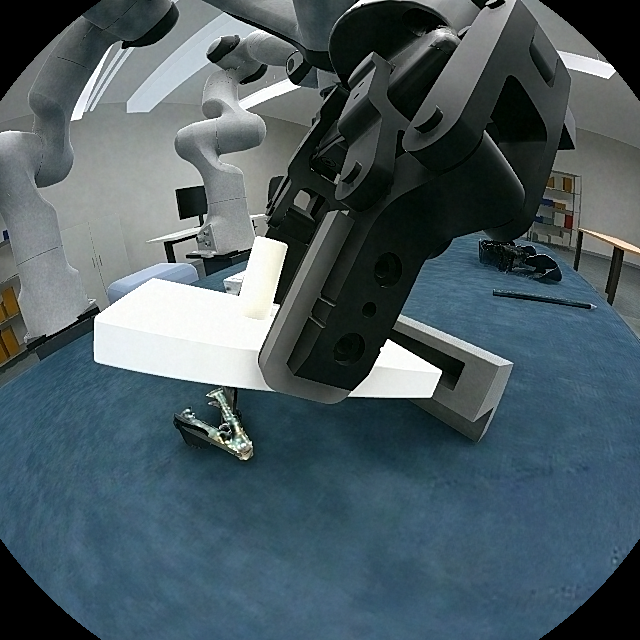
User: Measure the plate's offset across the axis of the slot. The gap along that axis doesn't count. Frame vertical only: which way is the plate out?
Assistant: Toward the bottom

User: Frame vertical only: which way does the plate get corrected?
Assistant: Toward the top

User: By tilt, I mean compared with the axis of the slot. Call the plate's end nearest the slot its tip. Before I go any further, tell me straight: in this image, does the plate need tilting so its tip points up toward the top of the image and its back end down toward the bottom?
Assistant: Yes

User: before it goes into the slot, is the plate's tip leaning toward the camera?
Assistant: yes
